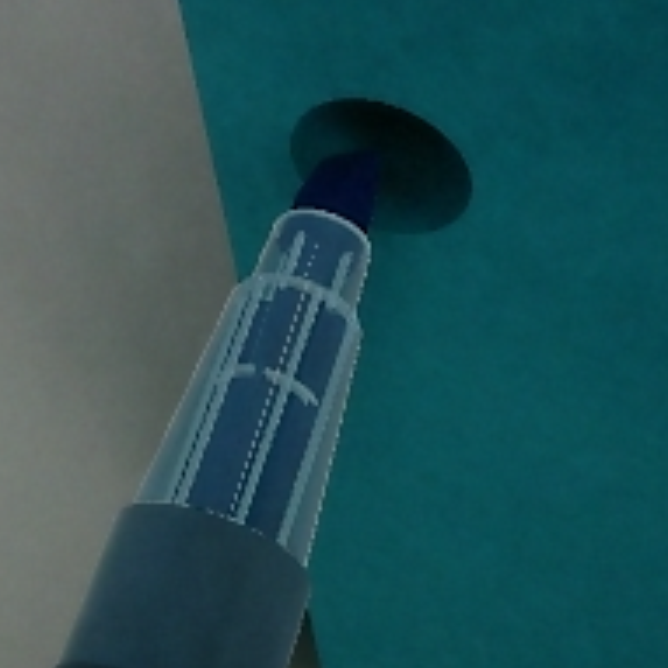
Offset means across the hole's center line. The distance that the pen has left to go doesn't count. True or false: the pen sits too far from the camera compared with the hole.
False
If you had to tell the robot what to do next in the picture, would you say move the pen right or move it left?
I'd say move it right.
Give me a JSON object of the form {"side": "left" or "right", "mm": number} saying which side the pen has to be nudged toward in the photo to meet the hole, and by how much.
{"side": "right", "mm": 2}
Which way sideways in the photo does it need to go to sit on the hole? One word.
right
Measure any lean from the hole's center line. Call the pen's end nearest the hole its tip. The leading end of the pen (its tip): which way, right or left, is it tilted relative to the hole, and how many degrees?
Left, 4°
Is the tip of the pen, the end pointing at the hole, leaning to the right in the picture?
No
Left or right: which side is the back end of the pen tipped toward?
Right
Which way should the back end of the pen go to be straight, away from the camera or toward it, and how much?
Toward the camera, 6 degrees.
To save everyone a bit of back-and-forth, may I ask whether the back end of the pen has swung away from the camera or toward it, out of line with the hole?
Away
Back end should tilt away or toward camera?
toward
